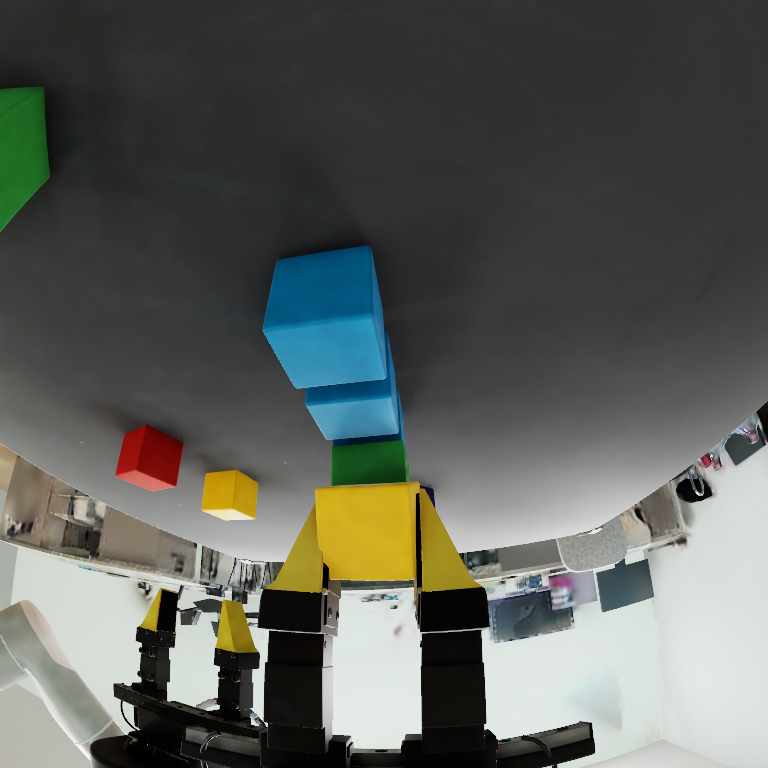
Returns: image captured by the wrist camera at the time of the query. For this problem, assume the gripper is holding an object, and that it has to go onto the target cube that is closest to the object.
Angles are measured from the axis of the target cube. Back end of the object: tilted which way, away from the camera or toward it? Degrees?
Away from the camera, 19°
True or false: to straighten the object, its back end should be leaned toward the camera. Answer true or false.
true
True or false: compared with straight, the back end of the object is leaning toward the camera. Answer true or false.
false
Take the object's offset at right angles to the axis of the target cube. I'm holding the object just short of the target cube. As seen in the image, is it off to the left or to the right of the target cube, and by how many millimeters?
To the right, 5.0 mm
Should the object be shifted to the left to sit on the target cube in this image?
Yes
